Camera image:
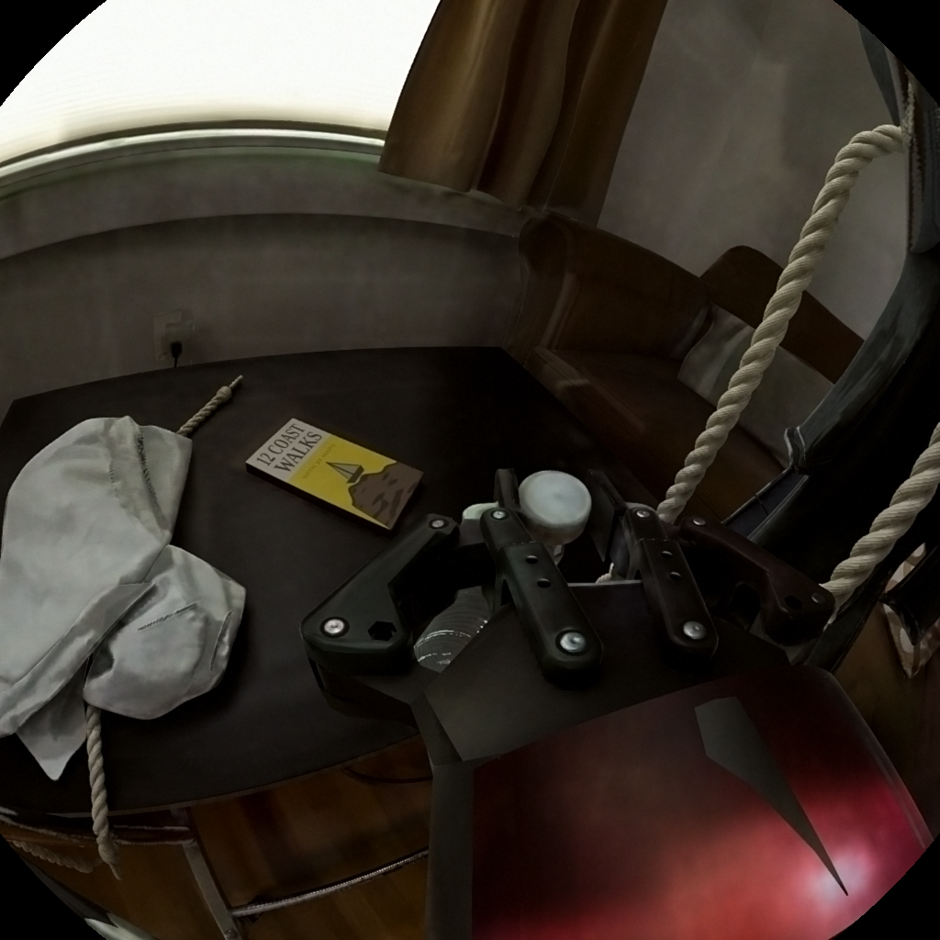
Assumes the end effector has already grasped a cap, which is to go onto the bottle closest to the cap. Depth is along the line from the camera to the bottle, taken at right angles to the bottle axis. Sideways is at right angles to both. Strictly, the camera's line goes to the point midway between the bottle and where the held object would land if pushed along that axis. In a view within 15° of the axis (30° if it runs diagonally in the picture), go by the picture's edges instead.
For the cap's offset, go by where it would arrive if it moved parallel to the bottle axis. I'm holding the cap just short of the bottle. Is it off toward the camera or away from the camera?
It's off away from the camera.
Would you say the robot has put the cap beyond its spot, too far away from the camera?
Yes
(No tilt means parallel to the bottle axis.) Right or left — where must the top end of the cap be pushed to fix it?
It must be pushed to the right.
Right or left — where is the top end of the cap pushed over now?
It is pushed over to the left.
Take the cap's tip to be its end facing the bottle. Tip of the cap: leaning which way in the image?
Right
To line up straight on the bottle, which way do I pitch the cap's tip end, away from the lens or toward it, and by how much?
Toward the lens, 12°
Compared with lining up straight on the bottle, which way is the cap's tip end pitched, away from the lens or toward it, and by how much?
Away from the lens, 12°
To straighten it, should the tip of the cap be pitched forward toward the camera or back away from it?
The tip should be pitched forward toward the camera.
